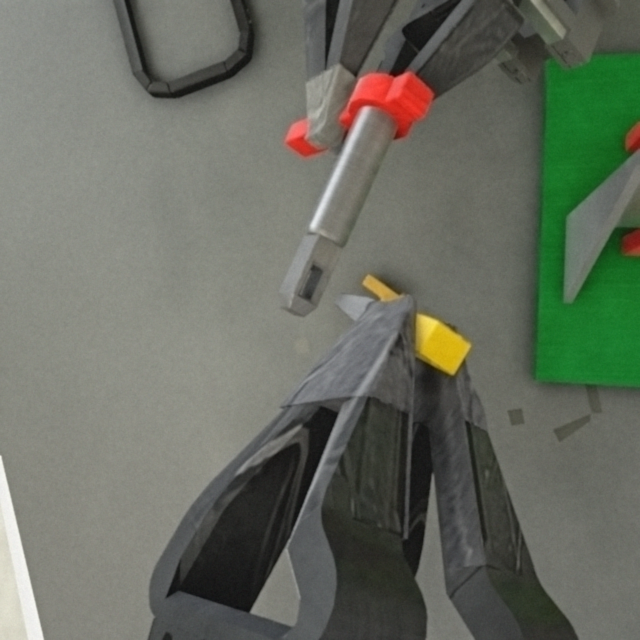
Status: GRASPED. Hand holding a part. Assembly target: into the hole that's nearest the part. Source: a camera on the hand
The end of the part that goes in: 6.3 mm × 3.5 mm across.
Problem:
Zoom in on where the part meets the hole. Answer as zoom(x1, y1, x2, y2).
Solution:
zoom(280, 240, 410, 370)
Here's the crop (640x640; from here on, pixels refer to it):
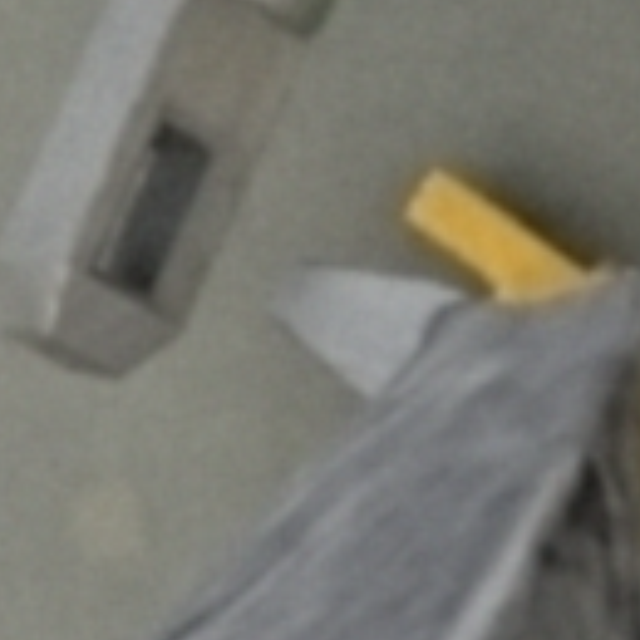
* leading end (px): (299, 298)
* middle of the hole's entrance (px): (164, 208)
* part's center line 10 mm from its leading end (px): (385, 338)
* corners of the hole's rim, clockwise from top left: (169, 111), (229, 148), (160, 304), (98, 269)
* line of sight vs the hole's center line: 31 degrees
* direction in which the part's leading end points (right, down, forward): [-0.44, -0.24, 0.86]
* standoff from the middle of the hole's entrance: 0.0032 m
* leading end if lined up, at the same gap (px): (194, 209)
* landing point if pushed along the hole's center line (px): (269, 296)
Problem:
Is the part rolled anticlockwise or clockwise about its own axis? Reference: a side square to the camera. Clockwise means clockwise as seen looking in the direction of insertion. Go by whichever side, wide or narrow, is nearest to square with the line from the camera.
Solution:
clockwise
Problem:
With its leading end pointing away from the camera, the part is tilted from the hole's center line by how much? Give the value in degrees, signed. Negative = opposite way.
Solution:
4
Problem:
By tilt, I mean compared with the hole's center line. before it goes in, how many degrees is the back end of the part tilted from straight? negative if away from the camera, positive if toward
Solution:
+4°
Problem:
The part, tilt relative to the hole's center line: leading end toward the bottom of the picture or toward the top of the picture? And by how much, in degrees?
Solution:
up, 10 degrees
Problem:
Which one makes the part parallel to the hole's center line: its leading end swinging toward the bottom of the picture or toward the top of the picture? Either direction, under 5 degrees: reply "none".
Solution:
down
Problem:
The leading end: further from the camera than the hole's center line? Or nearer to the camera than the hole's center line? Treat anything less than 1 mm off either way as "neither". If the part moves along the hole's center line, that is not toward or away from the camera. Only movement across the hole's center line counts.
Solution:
further
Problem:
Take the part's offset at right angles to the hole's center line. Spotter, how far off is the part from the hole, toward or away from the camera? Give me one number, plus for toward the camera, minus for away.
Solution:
-7.5 mm
